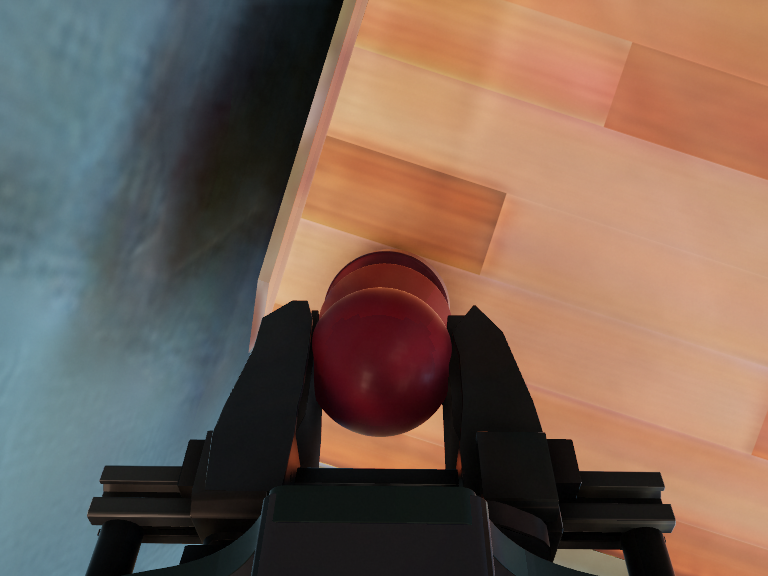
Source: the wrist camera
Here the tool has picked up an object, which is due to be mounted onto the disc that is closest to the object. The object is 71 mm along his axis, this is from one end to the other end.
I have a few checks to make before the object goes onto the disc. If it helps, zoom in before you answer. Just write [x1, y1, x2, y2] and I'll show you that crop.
[310, 200, 560, 450]
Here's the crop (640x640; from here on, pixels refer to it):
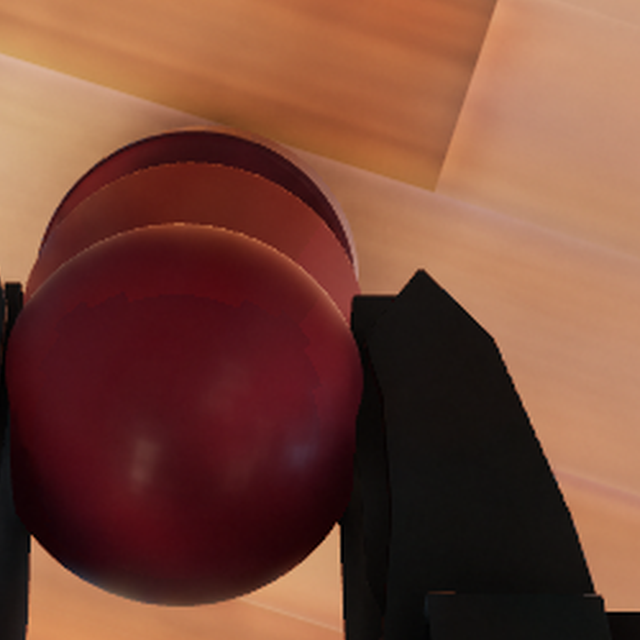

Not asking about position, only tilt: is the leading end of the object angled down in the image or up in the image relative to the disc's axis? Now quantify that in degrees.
1.1° down

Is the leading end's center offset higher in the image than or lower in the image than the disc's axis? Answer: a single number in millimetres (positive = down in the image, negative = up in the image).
2.6

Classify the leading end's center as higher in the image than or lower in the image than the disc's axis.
Lower
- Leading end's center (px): (192, 335)
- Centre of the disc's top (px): (194, 292)
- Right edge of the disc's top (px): (357, 292)
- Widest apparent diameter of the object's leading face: 346 px
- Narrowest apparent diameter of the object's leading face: 342 px
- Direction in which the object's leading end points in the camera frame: [0.02, -0.05, 1.00]
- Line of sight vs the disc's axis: 6.4°

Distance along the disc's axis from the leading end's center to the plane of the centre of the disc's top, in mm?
Unclear from nearly end-on: probably 9 to 32 mm. A look from the side would help.
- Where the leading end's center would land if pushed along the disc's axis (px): (194, 313)
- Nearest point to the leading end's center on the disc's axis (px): (193, 312)
